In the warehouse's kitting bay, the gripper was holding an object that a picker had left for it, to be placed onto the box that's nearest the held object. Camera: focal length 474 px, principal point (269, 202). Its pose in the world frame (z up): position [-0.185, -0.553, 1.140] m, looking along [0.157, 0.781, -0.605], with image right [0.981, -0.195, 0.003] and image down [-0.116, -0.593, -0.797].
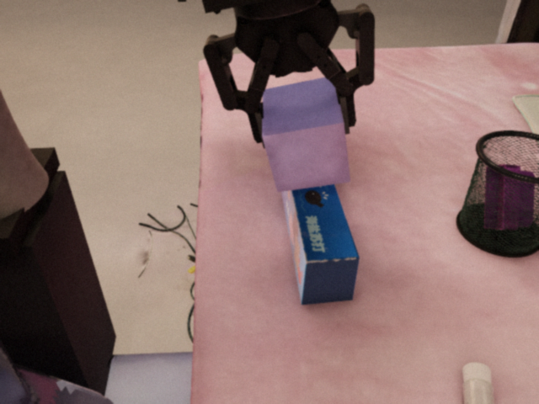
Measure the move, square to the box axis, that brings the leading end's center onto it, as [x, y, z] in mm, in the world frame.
[-1.0, -12.6, 0.0]
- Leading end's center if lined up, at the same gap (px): (314, 169)
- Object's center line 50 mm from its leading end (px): (303, 122)

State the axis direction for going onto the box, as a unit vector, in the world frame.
[0.00, 0.00, -1.00]
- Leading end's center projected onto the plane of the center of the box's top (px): (310, 178)
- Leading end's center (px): (311, 162)

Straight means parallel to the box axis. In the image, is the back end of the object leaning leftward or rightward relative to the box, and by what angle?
Leftward, 11°

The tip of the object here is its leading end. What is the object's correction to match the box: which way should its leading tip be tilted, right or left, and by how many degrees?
Left, 11 degrees

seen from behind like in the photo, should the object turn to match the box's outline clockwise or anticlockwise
anticlockwise

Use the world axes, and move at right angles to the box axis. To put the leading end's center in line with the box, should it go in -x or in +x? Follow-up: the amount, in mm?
-x, 1.0 mm

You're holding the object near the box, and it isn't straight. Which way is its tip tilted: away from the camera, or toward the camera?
away

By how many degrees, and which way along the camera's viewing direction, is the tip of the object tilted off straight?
12° away from the camera
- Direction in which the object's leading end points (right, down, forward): [0.20, 0.66, 0.72]
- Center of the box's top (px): (312, 185)

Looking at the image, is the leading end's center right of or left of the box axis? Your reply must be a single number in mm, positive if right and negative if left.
-2.9

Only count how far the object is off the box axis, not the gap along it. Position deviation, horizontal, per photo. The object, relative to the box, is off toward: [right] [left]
Left
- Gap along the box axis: 20.0 mm
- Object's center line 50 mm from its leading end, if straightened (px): (314, 116)

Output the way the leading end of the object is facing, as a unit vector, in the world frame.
[0.24, 0.13, -0.96]

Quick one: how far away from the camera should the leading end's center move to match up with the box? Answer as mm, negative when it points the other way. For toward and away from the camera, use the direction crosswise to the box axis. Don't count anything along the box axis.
-12.3

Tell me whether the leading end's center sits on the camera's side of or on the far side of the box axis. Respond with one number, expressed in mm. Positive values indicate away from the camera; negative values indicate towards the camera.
12.3
